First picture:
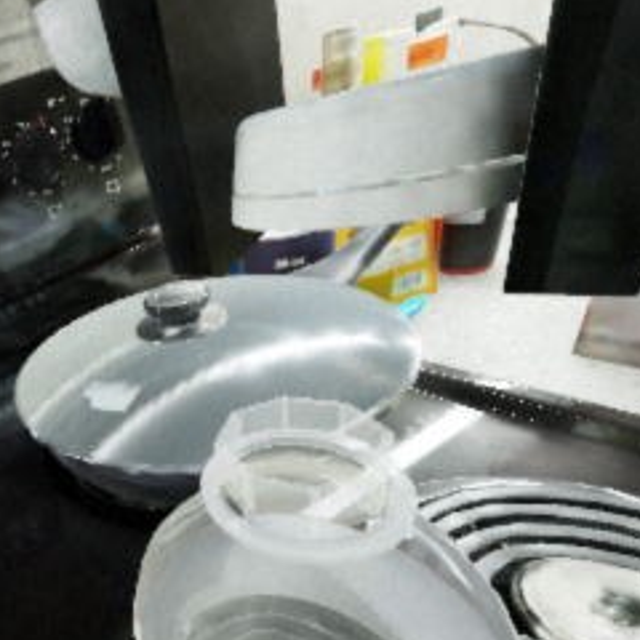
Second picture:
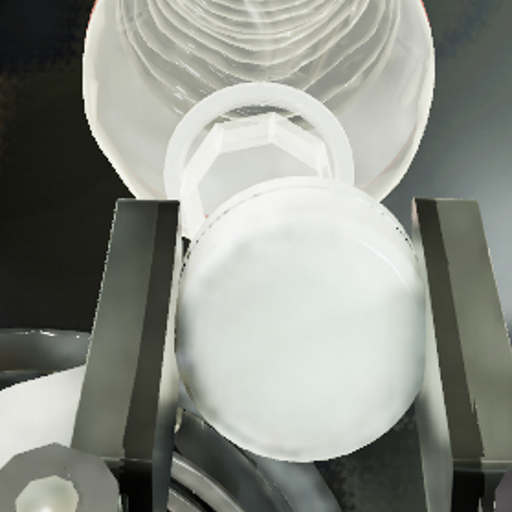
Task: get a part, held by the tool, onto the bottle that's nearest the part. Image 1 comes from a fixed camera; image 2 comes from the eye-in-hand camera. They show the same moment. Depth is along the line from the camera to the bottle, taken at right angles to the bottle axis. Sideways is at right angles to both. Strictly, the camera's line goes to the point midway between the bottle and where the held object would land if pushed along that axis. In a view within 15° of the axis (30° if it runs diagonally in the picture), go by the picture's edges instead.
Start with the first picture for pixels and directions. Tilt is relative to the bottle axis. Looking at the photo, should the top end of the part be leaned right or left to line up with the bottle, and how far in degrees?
Left, 2°
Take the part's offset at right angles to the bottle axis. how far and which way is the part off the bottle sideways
6.9 mm right
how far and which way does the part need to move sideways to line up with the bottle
6.9 mm left
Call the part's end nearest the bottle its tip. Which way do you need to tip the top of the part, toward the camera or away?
toward
